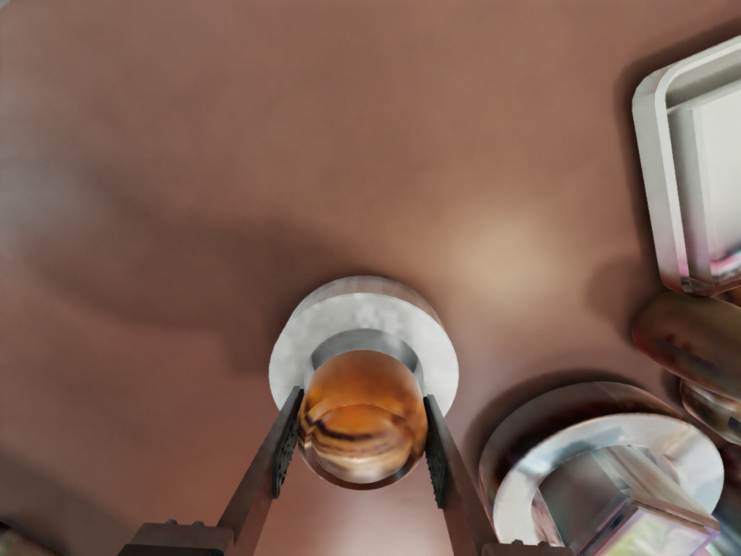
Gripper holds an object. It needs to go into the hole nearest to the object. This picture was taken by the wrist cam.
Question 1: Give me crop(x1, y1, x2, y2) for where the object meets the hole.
crop(270, 330, 470, 530)
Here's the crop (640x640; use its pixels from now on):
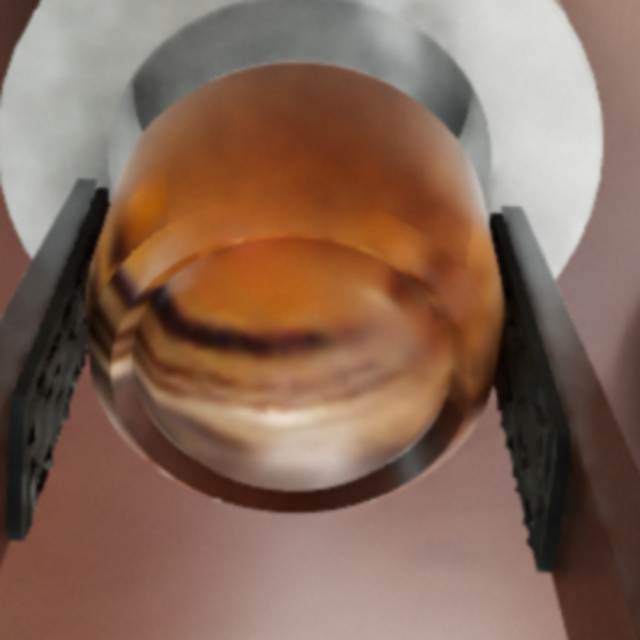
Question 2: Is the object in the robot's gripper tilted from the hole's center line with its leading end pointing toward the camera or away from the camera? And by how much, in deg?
Toward, 1°
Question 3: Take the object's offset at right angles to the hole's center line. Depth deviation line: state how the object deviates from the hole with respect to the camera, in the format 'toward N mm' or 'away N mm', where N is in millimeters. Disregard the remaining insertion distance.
away 6 mm
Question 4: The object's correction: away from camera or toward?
Toward the camera.
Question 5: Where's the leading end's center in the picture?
[299, 206]
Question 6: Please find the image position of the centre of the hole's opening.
[300, 166]
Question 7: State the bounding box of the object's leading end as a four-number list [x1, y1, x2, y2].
[131, 57, 470, 339]
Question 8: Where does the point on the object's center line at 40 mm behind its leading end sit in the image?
[290, 388]
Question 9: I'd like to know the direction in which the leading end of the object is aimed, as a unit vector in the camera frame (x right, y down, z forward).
[0.01, -0.32, 0.95]
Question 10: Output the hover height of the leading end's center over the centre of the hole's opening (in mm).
3 mm
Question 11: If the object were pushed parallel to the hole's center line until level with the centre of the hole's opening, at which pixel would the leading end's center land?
[300, 194]
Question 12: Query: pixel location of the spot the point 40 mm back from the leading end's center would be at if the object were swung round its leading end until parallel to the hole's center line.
[295, 386]
